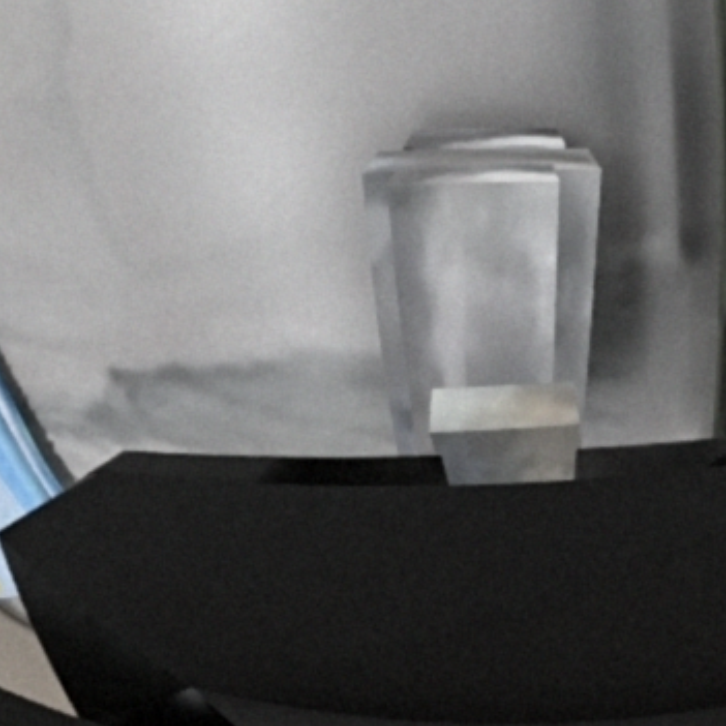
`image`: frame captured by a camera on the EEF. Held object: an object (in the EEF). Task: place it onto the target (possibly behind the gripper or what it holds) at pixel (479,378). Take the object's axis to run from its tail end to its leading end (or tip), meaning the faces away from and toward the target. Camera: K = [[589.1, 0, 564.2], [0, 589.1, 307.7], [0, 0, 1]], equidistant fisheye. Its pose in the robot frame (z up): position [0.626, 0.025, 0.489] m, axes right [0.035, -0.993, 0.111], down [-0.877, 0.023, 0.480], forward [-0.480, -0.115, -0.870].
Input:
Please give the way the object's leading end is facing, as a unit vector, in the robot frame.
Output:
[0.25, -0.01, -0.97]

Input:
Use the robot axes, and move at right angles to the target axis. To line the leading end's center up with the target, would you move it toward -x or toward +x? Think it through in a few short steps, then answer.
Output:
Move to the right ≈ -5.8 mm, along [-0.01, -1.00, 0.00]
Move away from the viewer ≈ -13.3 mm, along [-1.00, 0.01, 0.00]
x: -5.8 × -0.01 + -13.3 × -1.0 = 13.4 mm
Answer: +x

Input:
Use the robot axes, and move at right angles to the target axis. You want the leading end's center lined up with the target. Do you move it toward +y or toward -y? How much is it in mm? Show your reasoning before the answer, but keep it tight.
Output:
Move to the right ≈ -5.8 mm, along [-0.01, -1.00, 0.00]
Move away from the viewer ≈ -13.3 mm, along [-1.00, 0.01, 0.00]
y: -5.8 × -1.0 + -13.3 × 0.01 = 5.7 mm
Answer: +y, 5.7 mm

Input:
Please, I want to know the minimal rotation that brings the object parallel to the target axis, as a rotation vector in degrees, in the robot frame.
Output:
[1, 15, 0]

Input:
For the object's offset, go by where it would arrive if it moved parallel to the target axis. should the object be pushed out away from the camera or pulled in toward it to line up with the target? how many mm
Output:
pulled in toward the camera, 13.3 mm

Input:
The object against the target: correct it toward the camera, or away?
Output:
toward the camera

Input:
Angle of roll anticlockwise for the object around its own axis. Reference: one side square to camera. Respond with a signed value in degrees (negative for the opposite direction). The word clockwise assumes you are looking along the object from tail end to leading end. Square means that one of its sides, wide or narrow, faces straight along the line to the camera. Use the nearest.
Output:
3

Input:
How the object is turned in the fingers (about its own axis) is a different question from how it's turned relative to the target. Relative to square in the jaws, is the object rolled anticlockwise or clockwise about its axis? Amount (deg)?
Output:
Anticlockwise, 1 degree

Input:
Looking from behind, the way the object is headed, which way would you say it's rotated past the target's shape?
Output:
Counterclockwise.

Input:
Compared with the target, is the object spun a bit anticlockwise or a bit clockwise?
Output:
anticlockwise

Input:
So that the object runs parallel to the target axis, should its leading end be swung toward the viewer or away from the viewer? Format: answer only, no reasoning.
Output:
Away

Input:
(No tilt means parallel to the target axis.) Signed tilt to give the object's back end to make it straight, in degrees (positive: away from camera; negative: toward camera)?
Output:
-15°

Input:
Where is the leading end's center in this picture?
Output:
(510, 452)

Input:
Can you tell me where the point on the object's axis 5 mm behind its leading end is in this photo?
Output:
(511, 473)

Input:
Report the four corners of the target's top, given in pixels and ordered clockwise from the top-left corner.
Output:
(385, 183), (560, 180), (550, 510), (427, 514)

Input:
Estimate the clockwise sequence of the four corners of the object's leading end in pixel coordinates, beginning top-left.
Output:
(432, 389), (574, 381), (570, 497), (463, 503)

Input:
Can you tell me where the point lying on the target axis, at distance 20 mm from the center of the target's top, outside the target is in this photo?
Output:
(479, 446)

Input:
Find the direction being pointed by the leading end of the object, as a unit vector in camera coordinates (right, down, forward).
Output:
[-0.09, -0.69, 0.72]

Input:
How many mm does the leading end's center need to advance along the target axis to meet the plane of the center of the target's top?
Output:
7.1 mm

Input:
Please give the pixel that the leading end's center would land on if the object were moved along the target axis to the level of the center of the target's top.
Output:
(509, 429)

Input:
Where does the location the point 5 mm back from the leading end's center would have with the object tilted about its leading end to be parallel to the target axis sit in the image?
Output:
(511, 469)
